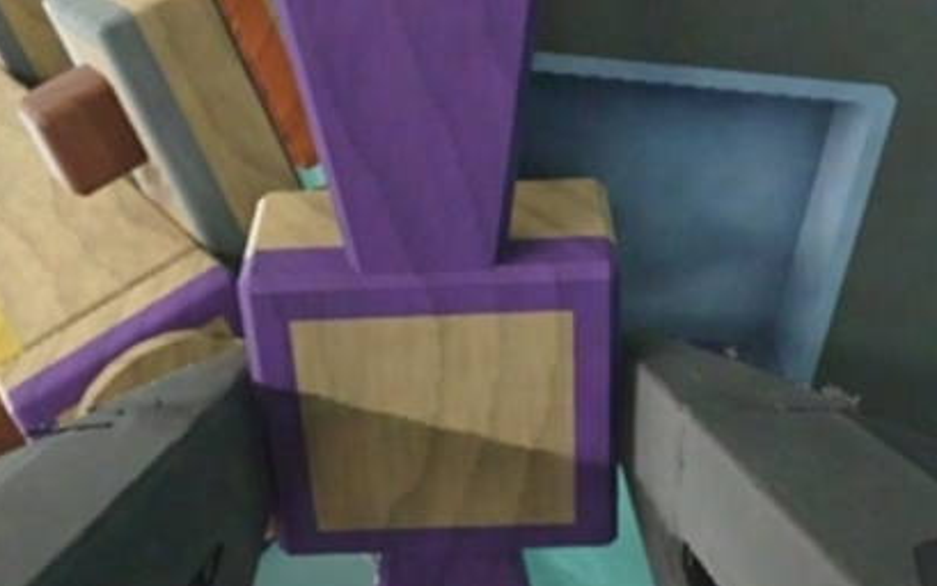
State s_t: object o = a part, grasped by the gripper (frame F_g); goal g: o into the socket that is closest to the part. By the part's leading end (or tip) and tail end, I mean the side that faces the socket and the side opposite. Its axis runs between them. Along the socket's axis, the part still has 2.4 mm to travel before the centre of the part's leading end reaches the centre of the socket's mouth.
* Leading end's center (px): (440, 320)
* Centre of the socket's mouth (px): (652, 245)
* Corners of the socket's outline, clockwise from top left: (497, 66), (875, 103), (788, 401), (455, 371)
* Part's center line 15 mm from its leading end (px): (438, 420)
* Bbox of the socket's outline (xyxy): [455, 66, 875, 401]
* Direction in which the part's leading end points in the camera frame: [0.02, -0.50, 0.87]
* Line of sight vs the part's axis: 35.6°
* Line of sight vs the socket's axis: 33.3°
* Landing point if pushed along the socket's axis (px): (440, 306)
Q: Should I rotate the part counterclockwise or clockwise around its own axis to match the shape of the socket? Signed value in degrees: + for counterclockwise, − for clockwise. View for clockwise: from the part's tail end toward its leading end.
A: -9.2
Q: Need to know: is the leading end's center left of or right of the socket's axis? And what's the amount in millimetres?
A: Left, 21 mm
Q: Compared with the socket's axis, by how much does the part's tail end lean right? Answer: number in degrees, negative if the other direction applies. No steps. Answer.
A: -0.2
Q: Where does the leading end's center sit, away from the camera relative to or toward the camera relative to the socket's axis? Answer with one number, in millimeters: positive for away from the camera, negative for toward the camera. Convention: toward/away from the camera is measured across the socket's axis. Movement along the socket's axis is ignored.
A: +5
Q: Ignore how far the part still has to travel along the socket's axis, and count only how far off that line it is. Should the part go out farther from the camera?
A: No
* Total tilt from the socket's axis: 0.2°
